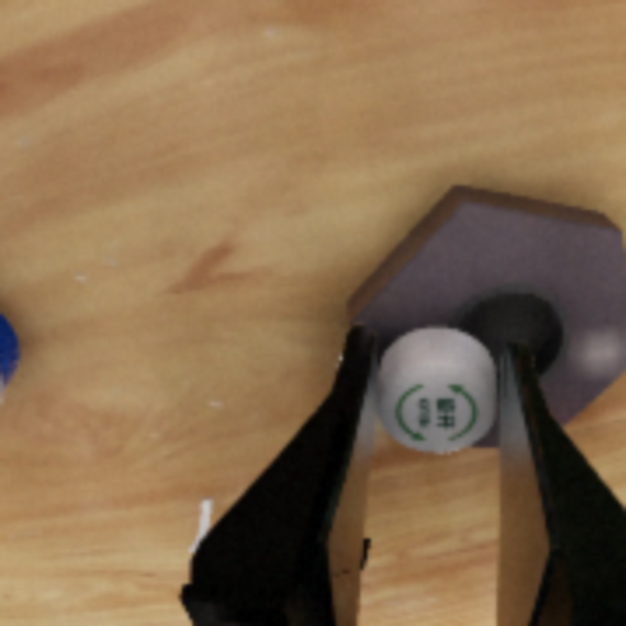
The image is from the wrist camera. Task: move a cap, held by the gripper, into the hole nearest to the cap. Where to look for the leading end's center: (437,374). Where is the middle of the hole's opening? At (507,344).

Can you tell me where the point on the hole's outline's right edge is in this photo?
(561,324)
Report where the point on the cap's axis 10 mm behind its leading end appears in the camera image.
(436,399)
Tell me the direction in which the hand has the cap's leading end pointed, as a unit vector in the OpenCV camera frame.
[0.02, -0.54, 0.84]
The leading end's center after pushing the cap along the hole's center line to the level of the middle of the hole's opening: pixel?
(434,366)
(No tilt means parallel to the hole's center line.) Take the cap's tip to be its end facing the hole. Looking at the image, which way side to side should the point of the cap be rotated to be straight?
Left
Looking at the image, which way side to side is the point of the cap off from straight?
Right
